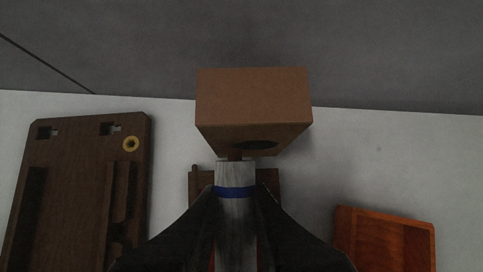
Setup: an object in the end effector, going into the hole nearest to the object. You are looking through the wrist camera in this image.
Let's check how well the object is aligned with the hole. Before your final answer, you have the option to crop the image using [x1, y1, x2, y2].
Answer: [130, 72, 330, 272]
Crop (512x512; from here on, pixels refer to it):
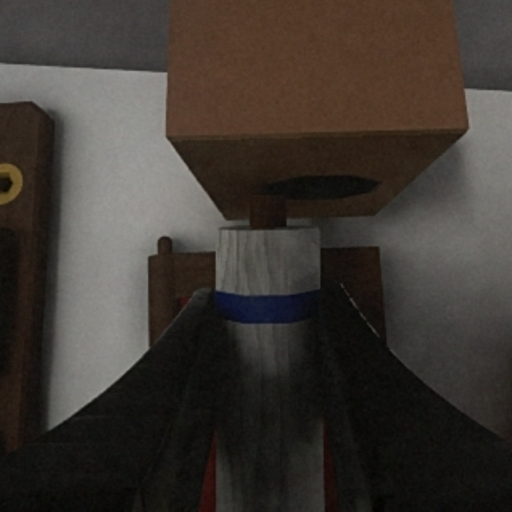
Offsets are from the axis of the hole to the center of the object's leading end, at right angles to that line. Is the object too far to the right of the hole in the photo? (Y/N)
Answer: N
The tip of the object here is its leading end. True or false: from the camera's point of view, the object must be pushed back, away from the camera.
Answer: True
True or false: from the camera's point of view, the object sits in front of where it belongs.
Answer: True
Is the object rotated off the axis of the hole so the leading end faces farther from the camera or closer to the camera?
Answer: closer
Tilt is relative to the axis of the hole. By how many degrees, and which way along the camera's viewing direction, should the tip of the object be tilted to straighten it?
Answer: 10° away from the camera
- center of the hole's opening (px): [321, 188]
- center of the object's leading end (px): [267, 193]
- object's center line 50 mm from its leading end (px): [269, 407]
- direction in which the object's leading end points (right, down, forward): [-0.01, -1.00, 0.08]
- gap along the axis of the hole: 1.5 mm
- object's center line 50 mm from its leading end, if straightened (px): [272, 420]
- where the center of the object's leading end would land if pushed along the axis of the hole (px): [267, 187]
